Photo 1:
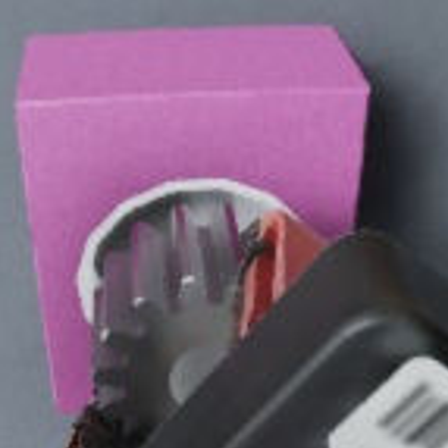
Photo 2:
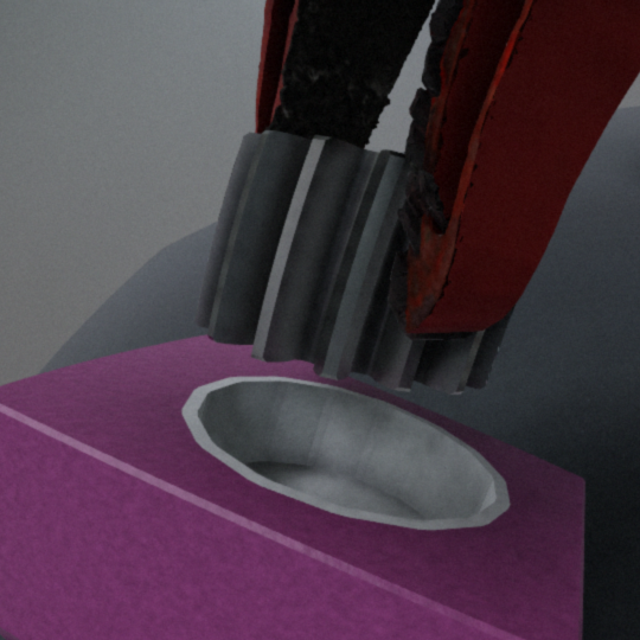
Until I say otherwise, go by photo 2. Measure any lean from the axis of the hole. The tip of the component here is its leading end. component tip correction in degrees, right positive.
-4
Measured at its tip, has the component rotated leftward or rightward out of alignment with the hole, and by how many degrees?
Rightward, 4°
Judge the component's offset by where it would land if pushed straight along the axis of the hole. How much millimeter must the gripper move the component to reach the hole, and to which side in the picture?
6 mm to the right
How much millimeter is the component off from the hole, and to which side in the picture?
6 mm to the left
